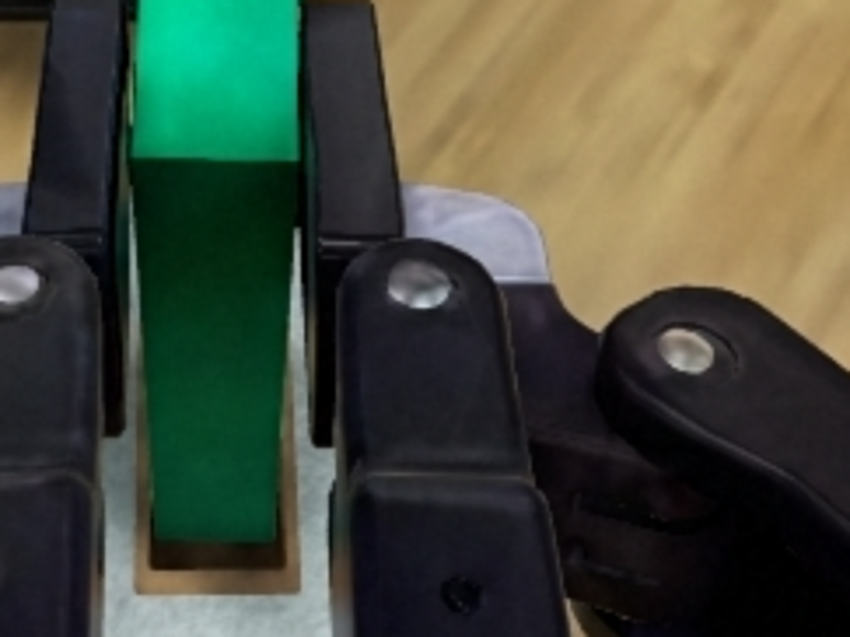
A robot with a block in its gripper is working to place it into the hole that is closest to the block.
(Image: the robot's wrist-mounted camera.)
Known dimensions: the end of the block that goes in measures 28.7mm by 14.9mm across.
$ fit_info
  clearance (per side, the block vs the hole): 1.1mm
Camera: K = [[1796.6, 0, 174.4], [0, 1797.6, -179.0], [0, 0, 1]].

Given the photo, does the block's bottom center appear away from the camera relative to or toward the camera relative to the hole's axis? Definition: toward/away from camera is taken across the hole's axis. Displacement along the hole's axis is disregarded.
away
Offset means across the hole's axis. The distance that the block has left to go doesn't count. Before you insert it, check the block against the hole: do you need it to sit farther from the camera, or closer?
Closer
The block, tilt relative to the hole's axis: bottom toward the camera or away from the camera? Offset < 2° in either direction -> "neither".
neither
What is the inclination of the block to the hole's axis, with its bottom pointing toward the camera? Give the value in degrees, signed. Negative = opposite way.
+1
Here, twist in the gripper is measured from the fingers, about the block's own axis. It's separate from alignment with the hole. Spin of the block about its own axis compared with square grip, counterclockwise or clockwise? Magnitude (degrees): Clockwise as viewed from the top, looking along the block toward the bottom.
clockwise, 1°
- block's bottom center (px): [216, 430]
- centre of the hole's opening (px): [215, 445]
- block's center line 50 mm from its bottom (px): [217, 236]
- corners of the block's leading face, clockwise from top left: [163, 324], [273, 327], [274, 544], [154, 541]
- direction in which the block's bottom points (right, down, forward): [0.01, 0.67, 0.74]
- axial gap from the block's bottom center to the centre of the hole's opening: 0.9 mm
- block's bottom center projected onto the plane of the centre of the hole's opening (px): [216, 432]
